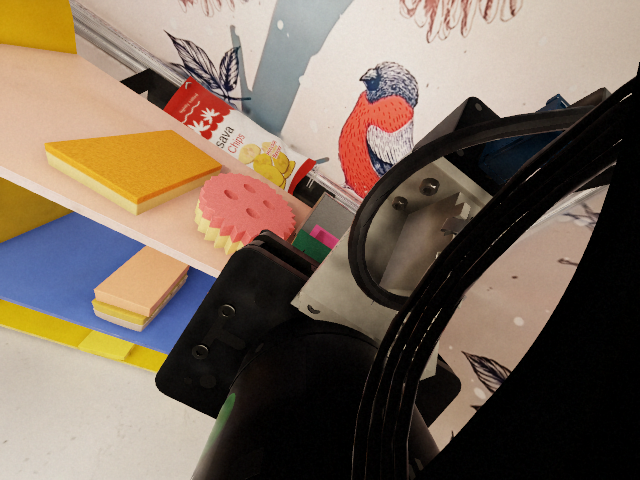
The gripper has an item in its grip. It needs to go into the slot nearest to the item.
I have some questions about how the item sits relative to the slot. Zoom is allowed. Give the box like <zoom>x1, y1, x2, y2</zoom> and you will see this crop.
<zoom>260, 160, 410, 310</zoom>
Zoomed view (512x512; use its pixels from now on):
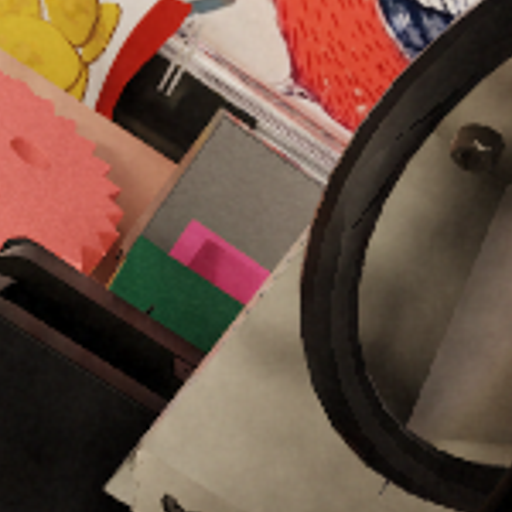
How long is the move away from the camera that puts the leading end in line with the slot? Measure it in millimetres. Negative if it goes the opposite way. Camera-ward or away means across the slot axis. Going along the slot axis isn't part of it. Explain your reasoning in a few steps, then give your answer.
Leading end at [204, 309], slot at [266, 314]
Gap along the axis ≈ 1.6 mm
Pushed straight in, it lands at [203, 307]
Its miss has a component of 15.2 px toward the camera
Scale that way ≈ 2.56 px/mm
Offset = 15.2 / 2.56 = 5.9 mm
=> 5.9
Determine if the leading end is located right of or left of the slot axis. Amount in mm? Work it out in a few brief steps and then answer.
Leading end at [204, 309], slot at [266, 314]
Gap along the axis ≈ 1.6 mm
Pushed straight in, it lands at [203, 307]
Its miss has a component of 61.4 px left
Scale that way ≈ 2.75 px/mm
Offset = 61.4 / 2.75 = 22.3 mm
=> left, 22.3 mm
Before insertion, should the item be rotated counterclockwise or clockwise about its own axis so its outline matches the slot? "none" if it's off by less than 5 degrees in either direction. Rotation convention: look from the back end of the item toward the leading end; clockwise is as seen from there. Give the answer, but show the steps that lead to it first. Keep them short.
Across its leading end, its midline runs from [125, 257] to [280, 359]
Matched to the slot, that would run from [126, 255] to [278, 360]
So it's rolled about 1° counterclockwise
=> none
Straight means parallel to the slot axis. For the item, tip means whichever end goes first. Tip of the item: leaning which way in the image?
Right
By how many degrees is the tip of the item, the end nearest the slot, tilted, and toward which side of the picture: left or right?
3° to the right
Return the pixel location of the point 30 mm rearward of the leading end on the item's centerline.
[198, 343]
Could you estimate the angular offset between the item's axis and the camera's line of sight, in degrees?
21 degrees
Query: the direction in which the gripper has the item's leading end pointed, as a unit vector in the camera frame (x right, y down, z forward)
[0.05, -0.31, 0.95]
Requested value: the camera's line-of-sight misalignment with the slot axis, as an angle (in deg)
23 degrees
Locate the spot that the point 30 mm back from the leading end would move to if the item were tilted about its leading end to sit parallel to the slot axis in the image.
[204, 343]
